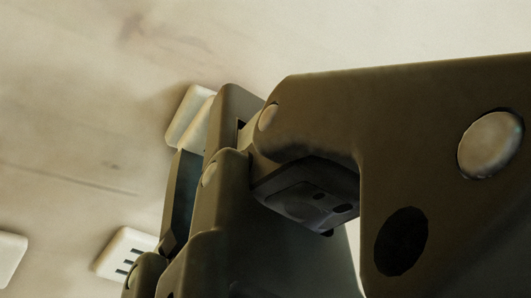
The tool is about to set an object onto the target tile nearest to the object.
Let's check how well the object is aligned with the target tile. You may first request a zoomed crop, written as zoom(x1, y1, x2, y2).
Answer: zoom(100, 30, 300, 230)
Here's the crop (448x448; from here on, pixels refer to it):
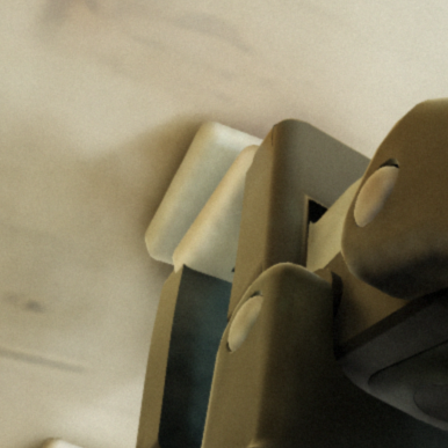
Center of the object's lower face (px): (275, 226)
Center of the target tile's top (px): (245, 220)
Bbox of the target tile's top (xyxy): [143, 132, 345, 300]
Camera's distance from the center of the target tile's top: 15.2 cm
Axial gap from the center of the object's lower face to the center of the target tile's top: 7.5 mm
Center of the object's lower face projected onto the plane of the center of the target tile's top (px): (262, 195)

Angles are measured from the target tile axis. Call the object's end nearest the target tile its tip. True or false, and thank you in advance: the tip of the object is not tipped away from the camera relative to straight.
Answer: True

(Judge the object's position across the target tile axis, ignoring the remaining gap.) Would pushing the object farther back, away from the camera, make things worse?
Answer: No

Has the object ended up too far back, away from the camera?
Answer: No

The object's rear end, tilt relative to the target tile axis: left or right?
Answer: Left

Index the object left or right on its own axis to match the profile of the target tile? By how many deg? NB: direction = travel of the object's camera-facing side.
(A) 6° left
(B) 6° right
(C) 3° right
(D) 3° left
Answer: D

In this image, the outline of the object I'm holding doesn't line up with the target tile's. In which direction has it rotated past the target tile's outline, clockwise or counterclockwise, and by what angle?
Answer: Clockwise, 3°.
